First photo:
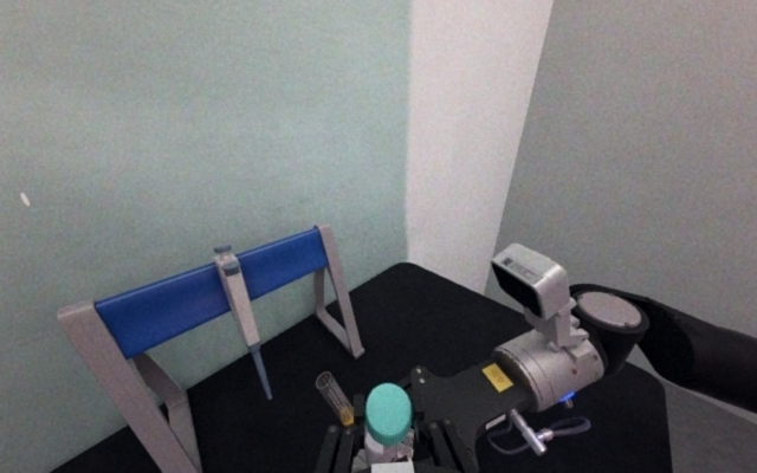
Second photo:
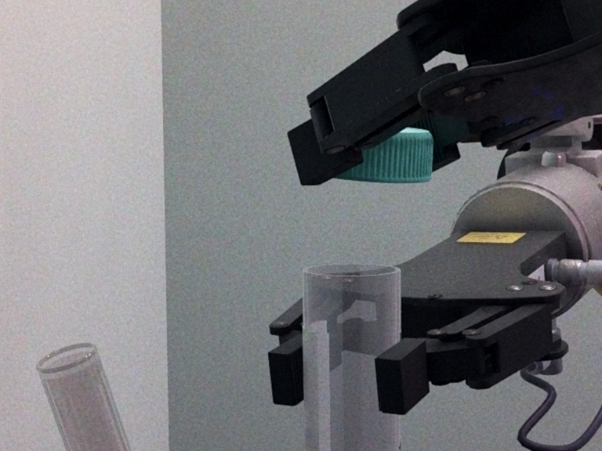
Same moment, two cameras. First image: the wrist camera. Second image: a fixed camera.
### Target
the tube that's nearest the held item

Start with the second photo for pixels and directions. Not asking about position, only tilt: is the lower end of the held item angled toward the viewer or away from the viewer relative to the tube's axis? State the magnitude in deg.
4 degrees away
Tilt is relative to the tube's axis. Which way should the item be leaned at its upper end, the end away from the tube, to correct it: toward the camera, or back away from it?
Back away from it
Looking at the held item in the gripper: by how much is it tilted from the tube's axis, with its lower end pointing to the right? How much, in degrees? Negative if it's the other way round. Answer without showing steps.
-4
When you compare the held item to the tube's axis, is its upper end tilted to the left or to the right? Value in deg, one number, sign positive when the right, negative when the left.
4
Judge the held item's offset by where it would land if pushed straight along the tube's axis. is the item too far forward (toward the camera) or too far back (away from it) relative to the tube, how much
too far back, 3 mm
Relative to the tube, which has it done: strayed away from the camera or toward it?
away
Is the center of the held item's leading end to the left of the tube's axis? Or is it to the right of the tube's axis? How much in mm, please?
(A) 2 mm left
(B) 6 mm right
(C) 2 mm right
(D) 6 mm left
B
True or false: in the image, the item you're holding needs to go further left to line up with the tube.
True
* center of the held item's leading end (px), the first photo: [388, 415]
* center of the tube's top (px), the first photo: [380, 431]
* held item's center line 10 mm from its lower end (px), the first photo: [388, 409]
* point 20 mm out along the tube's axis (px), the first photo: [379, 417]
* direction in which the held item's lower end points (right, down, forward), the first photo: [0.01, 0.85, 0.53]
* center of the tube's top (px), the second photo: [351, 269]
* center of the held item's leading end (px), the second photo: [371, 176]
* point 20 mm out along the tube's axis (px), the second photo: [351, 199]
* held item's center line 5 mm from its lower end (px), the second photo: [372, 158]
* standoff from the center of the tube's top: 27 mm
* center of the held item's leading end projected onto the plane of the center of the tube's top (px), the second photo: [371, 268]
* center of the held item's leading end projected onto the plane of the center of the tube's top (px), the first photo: [388, 434]
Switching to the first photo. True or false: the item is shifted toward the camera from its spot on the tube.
True
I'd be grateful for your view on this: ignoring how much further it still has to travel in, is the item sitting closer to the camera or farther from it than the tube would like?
closer
